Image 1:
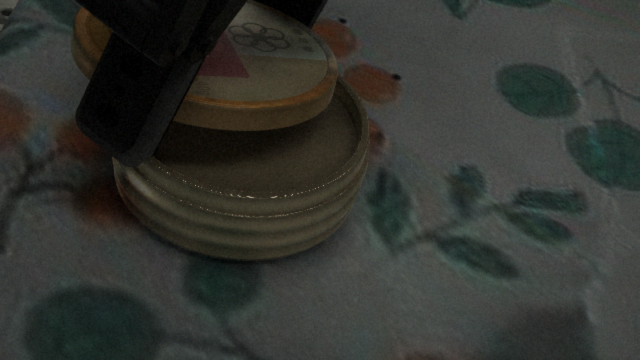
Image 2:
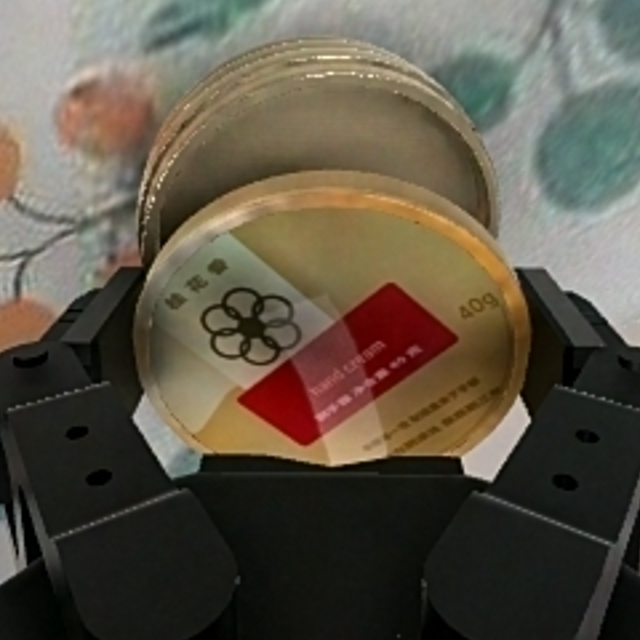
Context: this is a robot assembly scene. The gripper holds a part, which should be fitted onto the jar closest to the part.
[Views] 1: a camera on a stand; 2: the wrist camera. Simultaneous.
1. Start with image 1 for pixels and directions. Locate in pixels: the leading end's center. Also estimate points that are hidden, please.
(204, 63)

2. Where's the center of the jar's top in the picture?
(245, 110)

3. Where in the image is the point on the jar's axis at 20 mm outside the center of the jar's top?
(254, 54)

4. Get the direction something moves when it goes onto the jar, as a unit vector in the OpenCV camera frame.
[-0.16, 0.73, 0.66]

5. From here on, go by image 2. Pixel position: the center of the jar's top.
(329, 245)

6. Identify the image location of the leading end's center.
(331, 336)

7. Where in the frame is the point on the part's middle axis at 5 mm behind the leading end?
(331, 354)

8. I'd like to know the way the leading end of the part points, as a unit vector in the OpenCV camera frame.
[0.01, -0.47, 0.88]

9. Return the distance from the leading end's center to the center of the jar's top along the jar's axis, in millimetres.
8.4 mm

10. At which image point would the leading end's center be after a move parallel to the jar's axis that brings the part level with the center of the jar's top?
(323, 309)

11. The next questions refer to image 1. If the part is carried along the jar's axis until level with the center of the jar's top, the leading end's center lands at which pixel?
(201, 87)

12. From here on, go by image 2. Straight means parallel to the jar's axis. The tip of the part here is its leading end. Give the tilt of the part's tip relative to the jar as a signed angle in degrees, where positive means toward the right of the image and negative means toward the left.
+11°

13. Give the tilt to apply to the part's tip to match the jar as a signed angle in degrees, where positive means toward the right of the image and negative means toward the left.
-11°

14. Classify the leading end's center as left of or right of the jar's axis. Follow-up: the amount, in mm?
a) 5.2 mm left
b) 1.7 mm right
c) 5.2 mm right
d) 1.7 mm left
a

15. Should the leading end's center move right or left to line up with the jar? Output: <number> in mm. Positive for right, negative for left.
5.2

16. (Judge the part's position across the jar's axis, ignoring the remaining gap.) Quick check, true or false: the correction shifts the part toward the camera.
True

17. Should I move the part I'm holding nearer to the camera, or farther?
I should move it nearer.

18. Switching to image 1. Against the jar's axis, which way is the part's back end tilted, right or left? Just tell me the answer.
Right

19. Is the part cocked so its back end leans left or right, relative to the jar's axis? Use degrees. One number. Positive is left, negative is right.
-4
